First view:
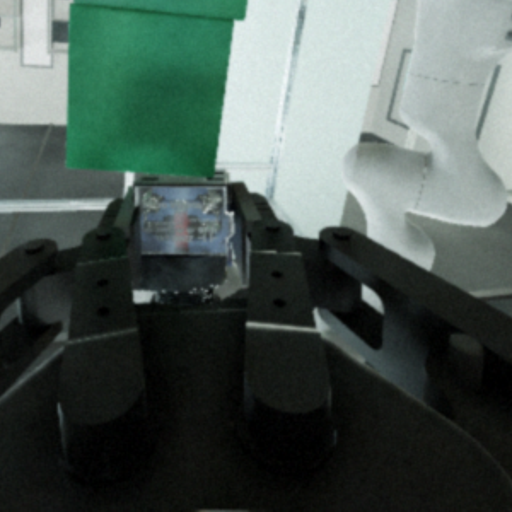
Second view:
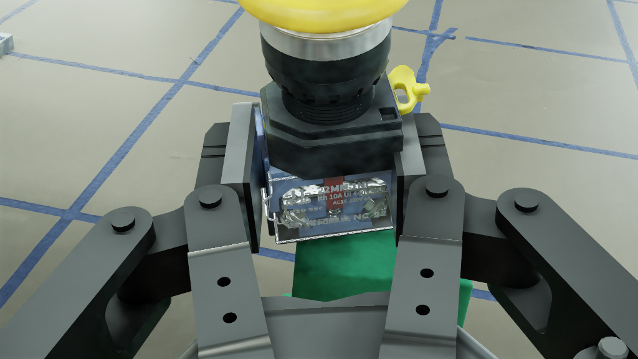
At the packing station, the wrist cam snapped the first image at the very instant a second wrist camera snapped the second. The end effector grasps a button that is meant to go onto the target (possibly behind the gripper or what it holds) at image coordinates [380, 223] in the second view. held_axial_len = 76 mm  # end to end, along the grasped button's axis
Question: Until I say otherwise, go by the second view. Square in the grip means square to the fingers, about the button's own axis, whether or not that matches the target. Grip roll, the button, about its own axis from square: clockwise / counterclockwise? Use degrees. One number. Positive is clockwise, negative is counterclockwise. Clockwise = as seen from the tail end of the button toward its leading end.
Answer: -7.1
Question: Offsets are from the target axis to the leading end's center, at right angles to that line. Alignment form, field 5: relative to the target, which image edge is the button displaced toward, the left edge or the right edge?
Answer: Left edge
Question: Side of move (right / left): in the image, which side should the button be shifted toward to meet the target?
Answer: Right
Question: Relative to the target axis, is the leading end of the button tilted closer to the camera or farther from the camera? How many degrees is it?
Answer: 14.6° farther
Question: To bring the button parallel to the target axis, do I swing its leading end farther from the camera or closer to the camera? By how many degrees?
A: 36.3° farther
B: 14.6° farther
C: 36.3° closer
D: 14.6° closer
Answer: D
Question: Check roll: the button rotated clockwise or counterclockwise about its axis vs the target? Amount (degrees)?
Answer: 10.3° counterclockwise
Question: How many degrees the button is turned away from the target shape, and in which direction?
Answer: 10.3° counterclockwise
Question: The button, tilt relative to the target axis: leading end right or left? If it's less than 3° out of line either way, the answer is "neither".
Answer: Right
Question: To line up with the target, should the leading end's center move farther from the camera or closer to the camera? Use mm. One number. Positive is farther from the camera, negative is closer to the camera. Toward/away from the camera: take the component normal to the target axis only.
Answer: 6
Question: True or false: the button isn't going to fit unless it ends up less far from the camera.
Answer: False
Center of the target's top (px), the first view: (144, 145)
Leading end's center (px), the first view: (184, 176)
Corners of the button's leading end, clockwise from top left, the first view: (129, 184), (146, 169), (230, 169), (230, 184)
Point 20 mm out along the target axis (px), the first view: (141, 193)
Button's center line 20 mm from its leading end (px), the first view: (185, 228)
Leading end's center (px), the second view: (329, 201)
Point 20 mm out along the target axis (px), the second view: (389, 164)
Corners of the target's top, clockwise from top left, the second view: (302, 170), (452, 183), (474, 286), (293, 271)
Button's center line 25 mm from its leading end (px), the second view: (326, 134)
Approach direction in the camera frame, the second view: [-0.08, 0.84, 0.54]
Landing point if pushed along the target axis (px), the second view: (326, 228)
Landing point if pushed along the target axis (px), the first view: (186, 153)
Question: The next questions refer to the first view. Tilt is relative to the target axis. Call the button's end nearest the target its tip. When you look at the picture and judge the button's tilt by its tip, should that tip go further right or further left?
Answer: The tip should go further right.
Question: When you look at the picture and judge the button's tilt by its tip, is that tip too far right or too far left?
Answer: The tip is too far left.
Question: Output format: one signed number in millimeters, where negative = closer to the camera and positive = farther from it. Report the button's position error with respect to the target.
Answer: -4
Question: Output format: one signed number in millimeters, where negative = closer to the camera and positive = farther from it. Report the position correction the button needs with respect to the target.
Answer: 4
